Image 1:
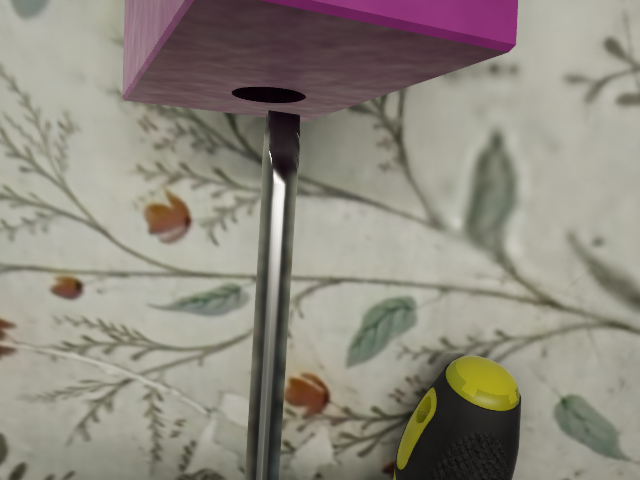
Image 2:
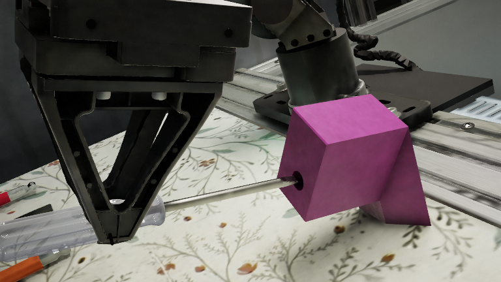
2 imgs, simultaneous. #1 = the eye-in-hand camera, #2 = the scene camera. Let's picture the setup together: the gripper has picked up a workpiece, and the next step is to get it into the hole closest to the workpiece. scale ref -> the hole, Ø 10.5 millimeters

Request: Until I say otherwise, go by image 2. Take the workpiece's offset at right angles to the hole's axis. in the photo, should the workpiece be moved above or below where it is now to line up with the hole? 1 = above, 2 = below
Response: 2
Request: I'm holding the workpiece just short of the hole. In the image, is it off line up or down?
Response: up
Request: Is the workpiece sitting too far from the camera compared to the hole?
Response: No
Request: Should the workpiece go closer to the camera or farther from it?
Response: Farther
